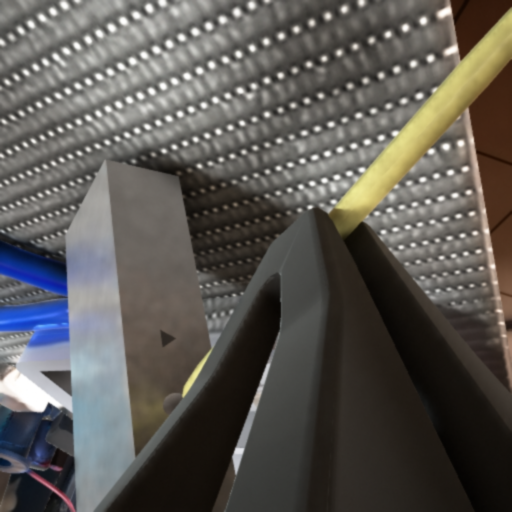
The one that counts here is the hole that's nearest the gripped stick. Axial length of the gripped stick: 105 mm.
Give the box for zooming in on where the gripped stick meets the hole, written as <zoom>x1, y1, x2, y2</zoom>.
<zoom>130, 340, 230, 440</zoom>
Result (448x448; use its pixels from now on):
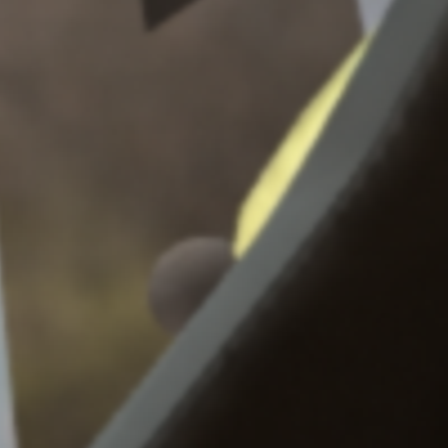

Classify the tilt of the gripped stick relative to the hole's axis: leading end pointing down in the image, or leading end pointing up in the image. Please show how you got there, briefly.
Leading end at (244, 252)
10 mm back along its center line: (339, 147)
If it were straight, that would be at (334, 195)
The difference has a component of 52.0 px up in the image
At about 18.87 px/mm, that's 52.0 / 18.87 = 2.8 mm
Its rear end leans asin(2.8 / 10) = 16° that way, so its leading end points down in the image
Answer: down

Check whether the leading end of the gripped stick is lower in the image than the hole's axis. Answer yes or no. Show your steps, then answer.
Leading end at (244, 252), hole at (206, 290)
Gap along the axis ≈ 4.8 mm
Pushed straight in, it lands at (205, 277)
Its miss has a component of 12.8 px up in the image
Scale that way ≈ 18.08 px/mm
Offset = 12.8 / 18.08 = 0.7 mm
Answer: no

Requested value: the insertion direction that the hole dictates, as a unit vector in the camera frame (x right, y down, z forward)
[-0.56, 0.50, 0.66]

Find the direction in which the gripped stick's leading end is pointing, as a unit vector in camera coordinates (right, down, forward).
[-0.56, 0.69, 0.46]

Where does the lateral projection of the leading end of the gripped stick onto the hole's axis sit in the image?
(245, 265)
